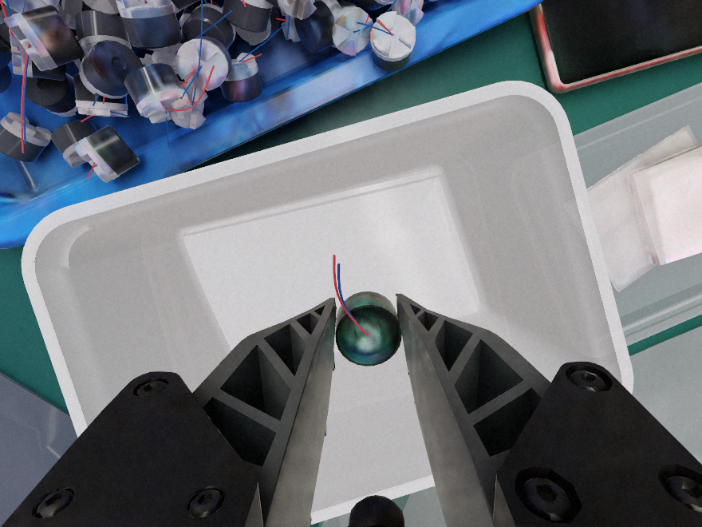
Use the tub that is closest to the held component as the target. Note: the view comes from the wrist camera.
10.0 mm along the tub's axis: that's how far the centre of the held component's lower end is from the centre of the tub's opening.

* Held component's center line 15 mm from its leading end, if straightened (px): (369, 334)
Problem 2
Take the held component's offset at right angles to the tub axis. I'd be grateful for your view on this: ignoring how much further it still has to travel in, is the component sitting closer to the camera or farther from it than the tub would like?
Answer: closer
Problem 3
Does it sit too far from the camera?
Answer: No.
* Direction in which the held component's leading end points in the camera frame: [-0.04, -0.21, 0.98]
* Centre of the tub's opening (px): (339, 318)
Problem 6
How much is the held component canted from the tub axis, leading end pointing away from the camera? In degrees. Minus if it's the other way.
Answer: -9
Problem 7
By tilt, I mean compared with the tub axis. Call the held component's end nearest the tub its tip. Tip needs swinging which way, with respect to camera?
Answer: Away from the camera.
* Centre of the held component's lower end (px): (366, 319)
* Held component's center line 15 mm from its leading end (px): (369, 343)
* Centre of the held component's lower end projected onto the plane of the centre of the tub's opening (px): (365, 310)
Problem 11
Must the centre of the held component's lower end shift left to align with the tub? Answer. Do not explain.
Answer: Yes
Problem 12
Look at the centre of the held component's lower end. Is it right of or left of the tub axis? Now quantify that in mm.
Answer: 9.1 mm right
